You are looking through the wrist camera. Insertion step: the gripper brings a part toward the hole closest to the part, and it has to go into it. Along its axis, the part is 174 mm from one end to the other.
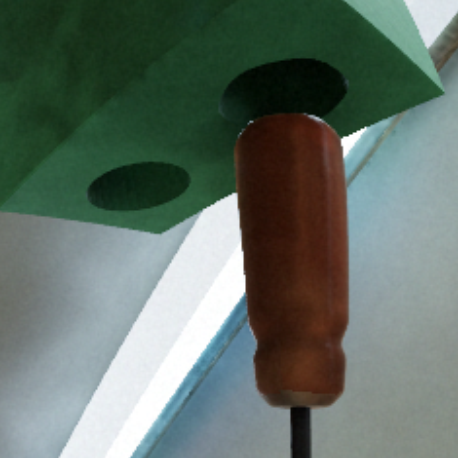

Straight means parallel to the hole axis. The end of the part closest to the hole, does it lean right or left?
It leans right.
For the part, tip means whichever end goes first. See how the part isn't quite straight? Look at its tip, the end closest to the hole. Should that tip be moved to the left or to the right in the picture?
Left
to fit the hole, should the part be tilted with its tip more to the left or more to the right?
left
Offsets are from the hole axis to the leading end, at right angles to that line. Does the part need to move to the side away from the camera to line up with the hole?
No
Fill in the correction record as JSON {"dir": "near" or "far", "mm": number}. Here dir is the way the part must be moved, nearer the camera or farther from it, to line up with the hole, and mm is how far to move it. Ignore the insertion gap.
{"dir": "near", "mm": 16.0}
